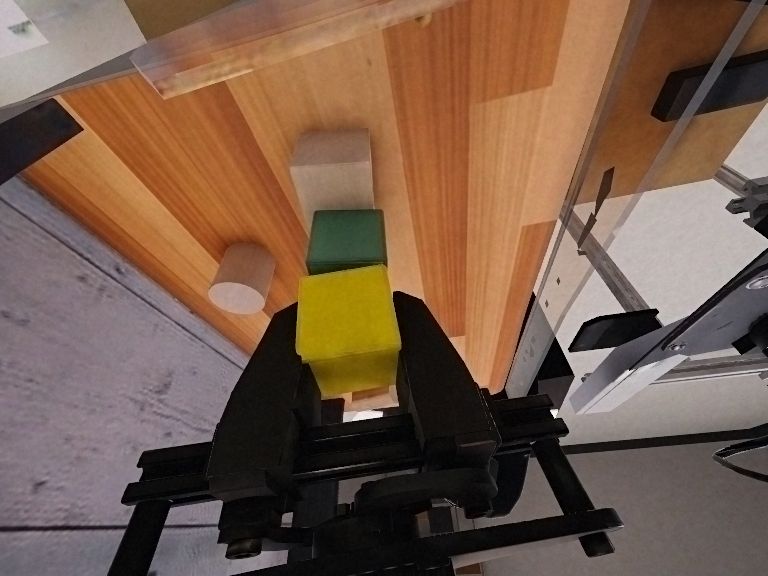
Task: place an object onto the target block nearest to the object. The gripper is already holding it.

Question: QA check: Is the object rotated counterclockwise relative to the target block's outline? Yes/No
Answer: Yes

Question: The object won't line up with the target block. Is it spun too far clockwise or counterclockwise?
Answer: It's spun 5° too far counterclockwise.

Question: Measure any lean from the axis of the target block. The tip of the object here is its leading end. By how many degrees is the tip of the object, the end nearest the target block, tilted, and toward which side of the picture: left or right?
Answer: 5° to the left

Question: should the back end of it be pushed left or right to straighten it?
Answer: left

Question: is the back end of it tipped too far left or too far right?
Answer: right

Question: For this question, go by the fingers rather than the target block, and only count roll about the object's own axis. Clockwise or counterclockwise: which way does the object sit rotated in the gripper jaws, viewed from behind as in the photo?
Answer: Counterclockwise

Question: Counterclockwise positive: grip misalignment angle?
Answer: +6°

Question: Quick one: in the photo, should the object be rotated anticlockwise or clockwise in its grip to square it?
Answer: It should be rotated clockwise in its grip.
